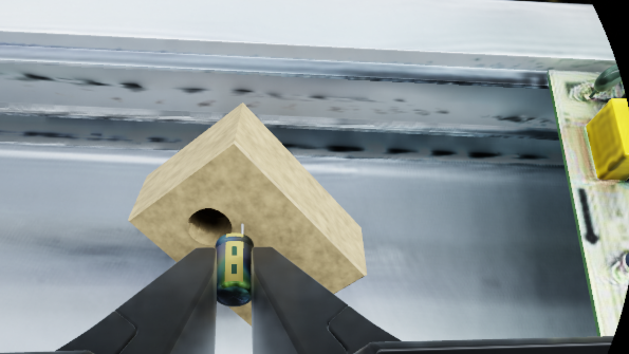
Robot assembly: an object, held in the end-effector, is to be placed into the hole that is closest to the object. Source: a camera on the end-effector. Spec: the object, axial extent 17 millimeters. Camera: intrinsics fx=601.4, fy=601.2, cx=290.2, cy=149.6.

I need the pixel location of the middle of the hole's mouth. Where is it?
(209, 227)
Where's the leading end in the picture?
(234, 229)
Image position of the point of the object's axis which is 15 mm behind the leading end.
(234, 286)
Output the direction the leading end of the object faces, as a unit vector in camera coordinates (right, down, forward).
[-0.06, -0.66, 0.75]
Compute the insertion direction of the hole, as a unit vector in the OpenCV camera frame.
[0.02, -0.50, 0.87]
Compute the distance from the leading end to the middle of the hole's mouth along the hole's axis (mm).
0 mm
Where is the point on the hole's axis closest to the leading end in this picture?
(209, 228)
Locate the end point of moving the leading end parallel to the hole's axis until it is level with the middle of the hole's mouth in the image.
(235, 228)
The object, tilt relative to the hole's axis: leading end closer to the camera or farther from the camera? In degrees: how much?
closer, 10 degrees
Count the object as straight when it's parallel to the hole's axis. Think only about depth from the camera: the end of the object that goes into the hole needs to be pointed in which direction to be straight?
Away from the camera
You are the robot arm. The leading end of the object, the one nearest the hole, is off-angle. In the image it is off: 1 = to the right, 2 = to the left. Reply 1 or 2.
2
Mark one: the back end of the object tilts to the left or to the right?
right
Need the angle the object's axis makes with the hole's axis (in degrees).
13 degrees
